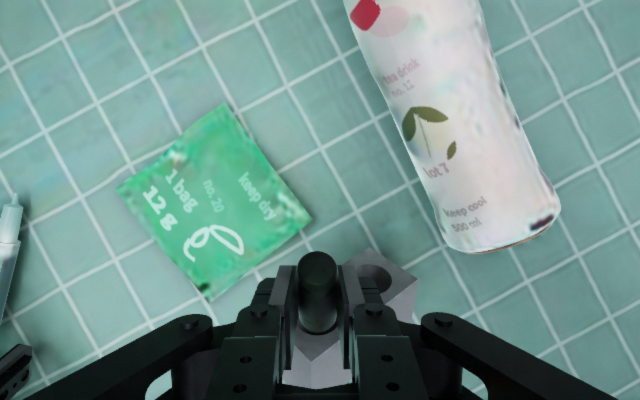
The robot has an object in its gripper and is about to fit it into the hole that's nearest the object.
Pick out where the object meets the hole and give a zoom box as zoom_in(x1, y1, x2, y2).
zoom_in(200, 130, 470, 400)
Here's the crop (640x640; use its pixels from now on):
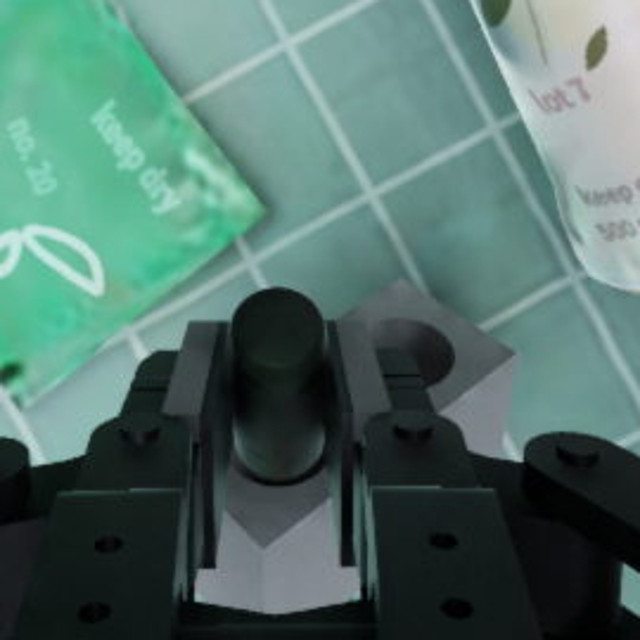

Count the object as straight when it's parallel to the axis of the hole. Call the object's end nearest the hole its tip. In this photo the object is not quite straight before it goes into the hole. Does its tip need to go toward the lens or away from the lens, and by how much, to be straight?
Toward the lens, 19°

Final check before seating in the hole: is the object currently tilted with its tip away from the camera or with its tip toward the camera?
It is tilted with its tip 19° away from the camera.

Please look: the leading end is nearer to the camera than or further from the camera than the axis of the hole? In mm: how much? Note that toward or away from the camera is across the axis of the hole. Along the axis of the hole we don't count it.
Nearer, 10.1 mm

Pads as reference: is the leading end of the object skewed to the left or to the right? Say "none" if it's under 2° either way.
none
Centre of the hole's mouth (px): (278, 440)
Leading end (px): (279, 435)
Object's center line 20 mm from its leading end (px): (278, 389)
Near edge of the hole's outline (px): (279, 487)
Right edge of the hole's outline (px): (334, 439)
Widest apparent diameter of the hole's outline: 112 px
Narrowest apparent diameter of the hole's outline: 88 px
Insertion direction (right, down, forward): [0.00, 0.83, 0.55]
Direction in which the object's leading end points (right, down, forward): [0.00, 0.61, 0.79]
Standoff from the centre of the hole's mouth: 13.2 mm
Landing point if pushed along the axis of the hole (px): (279, 483)
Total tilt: 19°
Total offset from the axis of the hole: 10.1 mm
